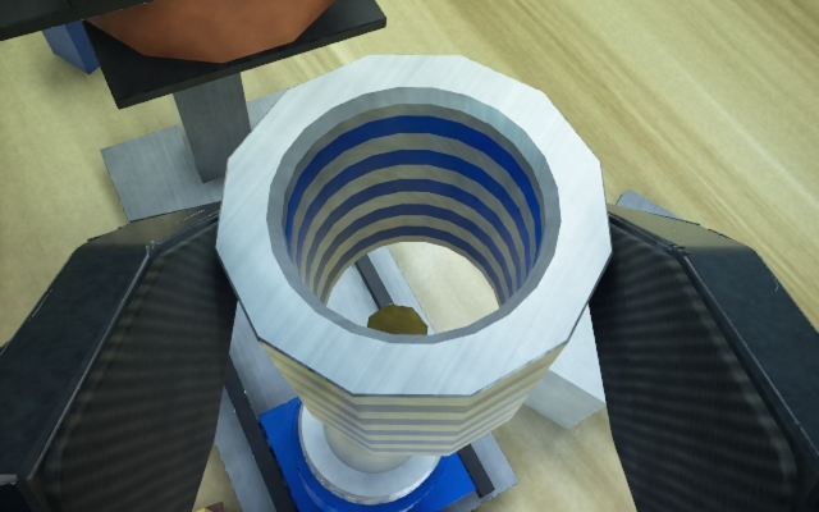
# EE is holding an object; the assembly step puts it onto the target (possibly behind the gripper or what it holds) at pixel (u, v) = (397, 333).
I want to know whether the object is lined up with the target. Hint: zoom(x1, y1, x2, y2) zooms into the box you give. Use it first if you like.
zoom(200, 70, 590, 460)
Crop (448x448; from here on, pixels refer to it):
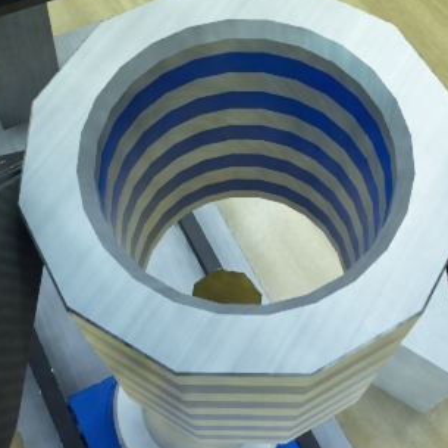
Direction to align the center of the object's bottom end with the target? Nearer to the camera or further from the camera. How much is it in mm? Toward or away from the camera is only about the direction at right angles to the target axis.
Nearer, 1.0 mm
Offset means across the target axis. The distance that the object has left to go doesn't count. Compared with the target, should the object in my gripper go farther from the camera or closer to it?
It should go closer to the camera.
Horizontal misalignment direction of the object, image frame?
right
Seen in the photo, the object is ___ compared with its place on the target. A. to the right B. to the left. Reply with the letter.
A
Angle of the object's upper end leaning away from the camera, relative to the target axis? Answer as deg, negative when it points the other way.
-3
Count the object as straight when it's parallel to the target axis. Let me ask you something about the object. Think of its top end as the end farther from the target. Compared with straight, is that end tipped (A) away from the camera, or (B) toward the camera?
B
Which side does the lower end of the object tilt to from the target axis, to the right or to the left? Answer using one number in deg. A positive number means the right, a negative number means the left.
6
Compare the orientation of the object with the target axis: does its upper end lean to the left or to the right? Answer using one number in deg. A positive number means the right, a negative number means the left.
-6
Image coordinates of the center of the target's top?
(226, 302)
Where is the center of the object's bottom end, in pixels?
(244, 291)
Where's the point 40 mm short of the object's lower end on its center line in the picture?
(245, 171)
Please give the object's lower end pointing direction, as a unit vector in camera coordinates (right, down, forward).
[0.00, 0.42, 0.91]
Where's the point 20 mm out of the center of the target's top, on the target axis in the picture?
(239, 254)
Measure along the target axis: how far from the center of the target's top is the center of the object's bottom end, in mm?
4.5 mm
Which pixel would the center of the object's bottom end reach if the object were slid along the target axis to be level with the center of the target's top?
(241, 301)
